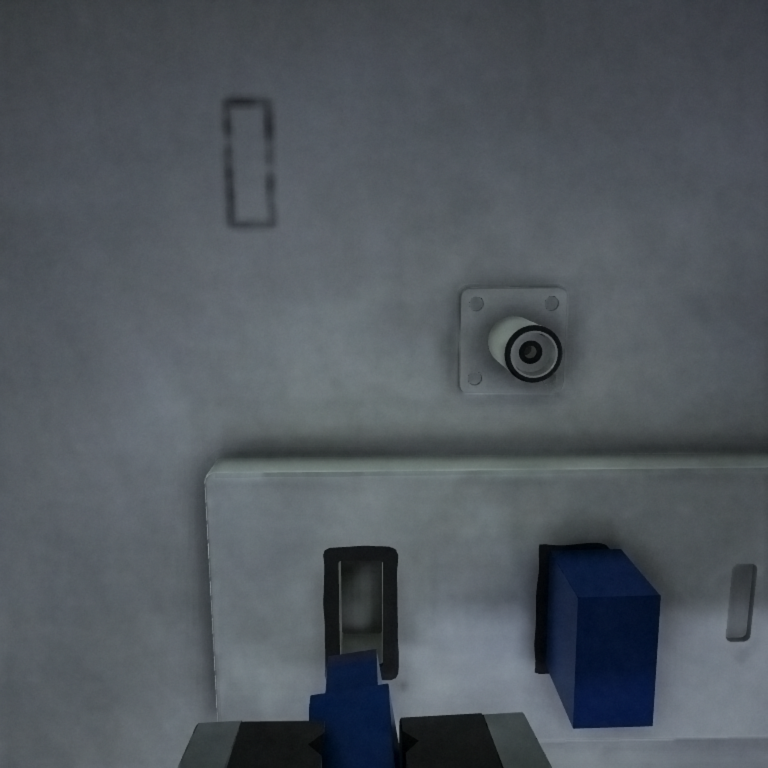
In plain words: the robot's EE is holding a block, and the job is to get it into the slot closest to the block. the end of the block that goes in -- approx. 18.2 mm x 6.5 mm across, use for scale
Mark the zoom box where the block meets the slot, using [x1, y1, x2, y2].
[210, 418, 560, 768]
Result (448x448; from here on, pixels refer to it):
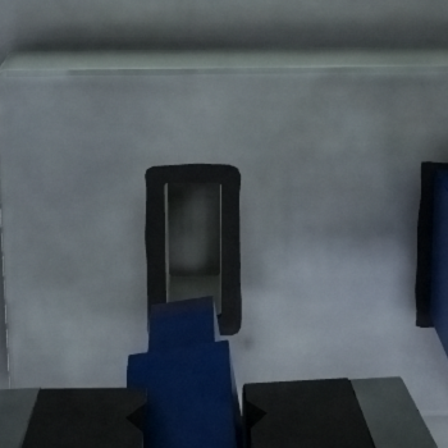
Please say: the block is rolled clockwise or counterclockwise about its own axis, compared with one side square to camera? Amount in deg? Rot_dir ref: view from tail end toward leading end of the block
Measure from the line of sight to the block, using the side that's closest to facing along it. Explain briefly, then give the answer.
Across its leading end, its midline runs from (165, 380) to (226, 371)
Square to the camera, that would run from (165, 376) to (226, 375)
So it's rolled about 9° counterclockwise
Final answer: 9° counterclockwise
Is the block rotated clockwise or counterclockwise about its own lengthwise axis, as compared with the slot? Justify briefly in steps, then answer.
Across its leading end, its midline runs from (165, 380) to (226, 371)
Matched to the slot, that would run from (165, 376) to (226, 375)
So it's rolled about 9° counterclockwise
Final answer: counterclockwise
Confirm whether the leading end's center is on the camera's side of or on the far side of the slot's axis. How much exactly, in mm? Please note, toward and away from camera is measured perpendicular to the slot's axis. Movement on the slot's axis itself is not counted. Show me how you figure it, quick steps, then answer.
Leading end at (195, 376), slot at (193, 251)
Gap along the axis ≈ 22.6 mm
Pushed straight in, it lands at (197, 264)
Its miss has a component of 12.9 px away from the camera
Scale that way ≈ 7.05 px/mm
Offset = 12.9 / 7.05 = 1.8 mm
Final answer: 1.8 mm to the far side
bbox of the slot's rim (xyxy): [163, 181, 222, 320]
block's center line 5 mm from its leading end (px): (195, 409)
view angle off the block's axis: 37°
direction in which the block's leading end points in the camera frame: [-0.03, -0.21, 0.98]
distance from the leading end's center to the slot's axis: 1.9 mm
